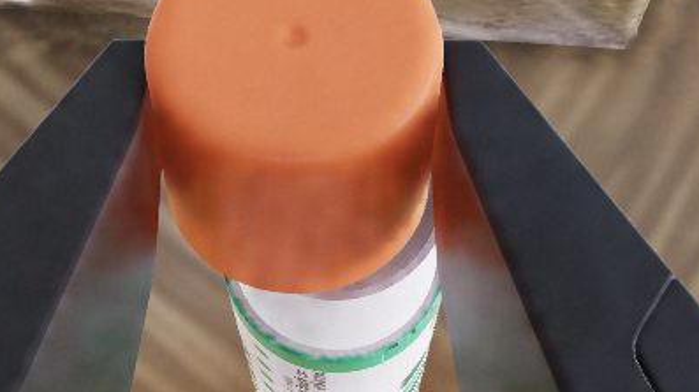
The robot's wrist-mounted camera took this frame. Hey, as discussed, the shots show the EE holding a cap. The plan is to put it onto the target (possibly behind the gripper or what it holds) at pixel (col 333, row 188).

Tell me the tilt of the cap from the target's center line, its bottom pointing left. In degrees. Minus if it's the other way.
+1
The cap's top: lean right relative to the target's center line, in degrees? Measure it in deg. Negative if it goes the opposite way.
+1
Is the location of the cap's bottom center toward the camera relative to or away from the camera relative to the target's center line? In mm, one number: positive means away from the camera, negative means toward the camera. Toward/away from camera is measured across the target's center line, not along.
+0.6
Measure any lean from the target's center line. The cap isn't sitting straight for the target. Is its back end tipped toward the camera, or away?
Away
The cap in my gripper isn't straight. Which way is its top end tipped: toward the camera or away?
Away from the camera.
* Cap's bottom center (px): (297, 174)
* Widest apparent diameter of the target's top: 229 px
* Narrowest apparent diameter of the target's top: 214 px
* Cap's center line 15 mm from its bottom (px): (294, 89)
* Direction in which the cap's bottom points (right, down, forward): [0.03, 0.60, 0.80]
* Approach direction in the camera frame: [0.05, 0.47, 0.88]
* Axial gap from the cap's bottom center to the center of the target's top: 3.0 mm
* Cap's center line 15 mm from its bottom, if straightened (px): (292, 112)
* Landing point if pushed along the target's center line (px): (297, 185)
